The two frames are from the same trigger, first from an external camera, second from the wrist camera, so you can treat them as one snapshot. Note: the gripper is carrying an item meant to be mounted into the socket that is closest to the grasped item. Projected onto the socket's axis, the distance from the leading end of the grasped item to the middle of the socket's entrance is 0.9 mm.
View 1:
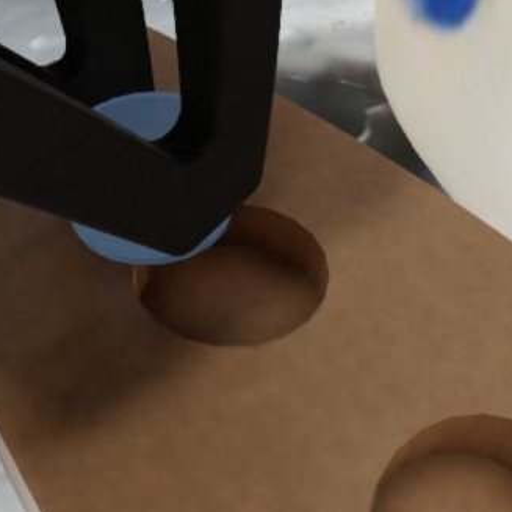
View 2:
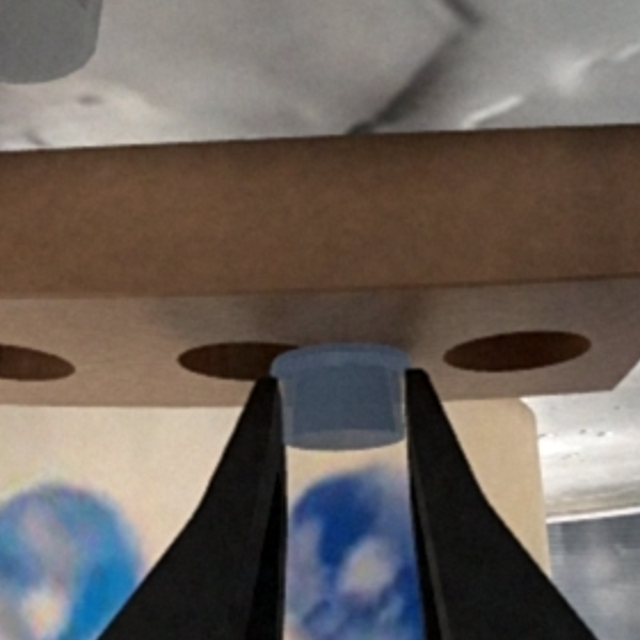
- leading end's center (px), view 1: [152, 209]
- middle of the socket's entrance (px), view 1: [231, 267]
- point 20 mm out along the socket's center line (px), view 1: [234, 129]
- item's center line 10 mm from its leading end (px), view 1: [146, 148]
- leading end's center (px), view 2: [341, 362]
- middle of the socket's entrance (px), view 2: [252, 363]
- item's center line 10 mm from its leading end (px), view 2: [343, 422]
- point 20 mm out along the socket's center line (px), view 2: [251, 482]
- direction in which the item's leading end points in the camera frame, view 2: [-0.02, -0.89, 0.46]
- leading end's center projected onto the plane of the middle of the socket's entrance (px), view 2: [341, 357]
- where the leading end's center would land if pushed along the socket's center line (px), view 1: [152, 214]

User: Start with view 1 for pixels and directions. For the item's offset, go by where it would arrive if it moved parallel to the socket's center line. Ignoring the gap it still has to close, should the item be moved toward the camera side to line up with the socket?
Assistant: Yes

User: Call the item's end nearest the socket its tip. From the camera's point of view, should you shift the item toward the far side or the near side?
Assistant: The near side

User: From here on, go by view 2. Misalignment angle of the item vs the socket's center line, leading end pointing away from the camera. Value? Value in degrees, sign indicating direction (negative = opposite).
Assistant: 0

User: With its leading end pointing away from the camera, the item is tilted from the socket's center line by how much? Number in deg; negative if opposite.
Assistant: 0
